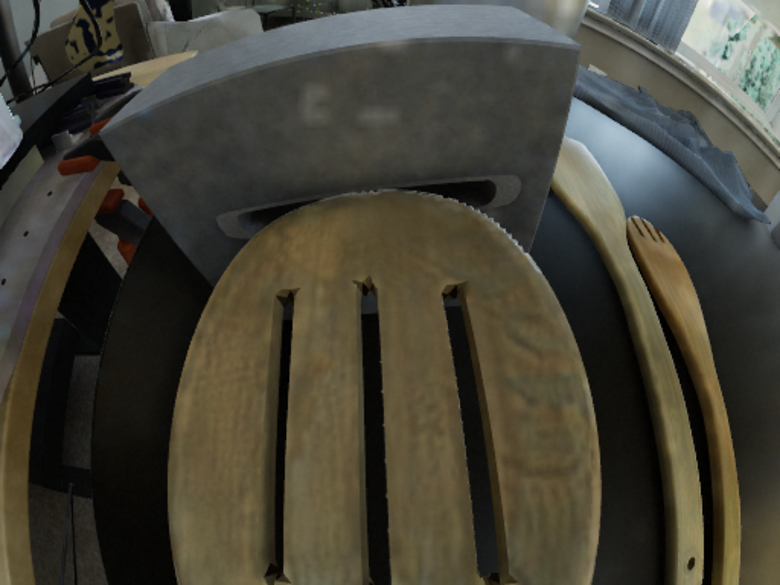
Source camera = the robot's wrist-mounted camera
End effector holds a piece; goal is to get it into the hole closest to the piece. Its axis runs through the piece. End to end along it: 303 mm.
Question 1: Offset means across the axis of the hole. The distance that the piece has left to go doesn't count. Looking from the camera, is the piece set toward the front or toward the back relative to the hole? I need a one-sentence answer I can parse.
It is set toward the front.
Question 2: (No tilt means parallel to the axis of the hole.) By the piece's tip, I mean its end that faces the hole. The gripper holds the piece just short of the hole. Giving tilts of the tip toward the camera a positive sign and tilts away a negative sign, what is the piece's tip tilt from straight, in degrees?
-2°
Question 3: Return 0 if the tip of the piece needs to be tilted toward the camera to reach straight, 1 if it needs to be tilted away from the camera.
0
